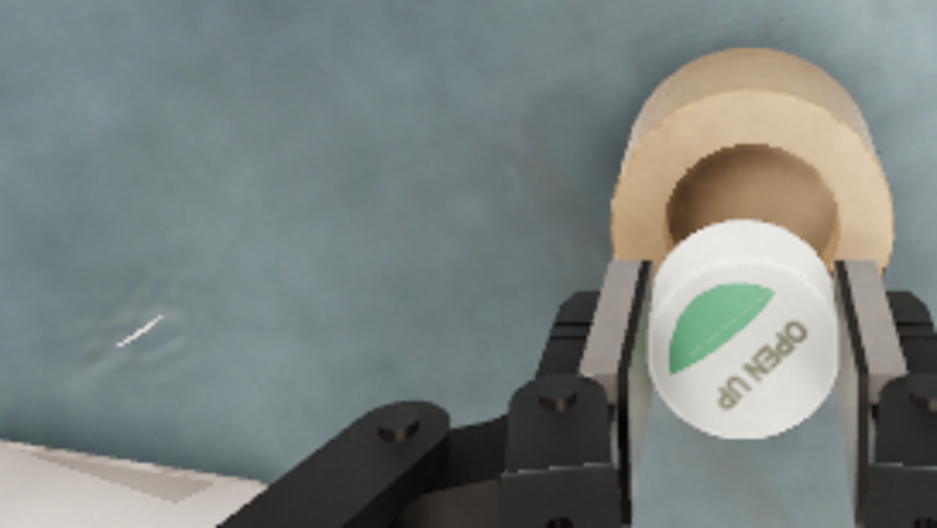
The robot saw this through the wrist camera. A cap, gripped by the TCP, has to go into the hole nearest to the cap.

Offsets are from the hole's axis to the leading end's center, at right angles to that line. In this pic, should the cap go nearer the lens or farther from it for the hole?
Nearer
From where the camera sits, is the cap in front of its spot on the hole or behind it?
behind
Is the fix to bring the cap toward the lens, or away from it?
Toward the lens, 6.2 mm.
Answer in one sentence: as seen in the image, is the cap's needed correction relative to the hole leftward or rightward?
Its needed correction is rightward.
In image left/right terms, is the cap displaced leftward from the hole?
Yes
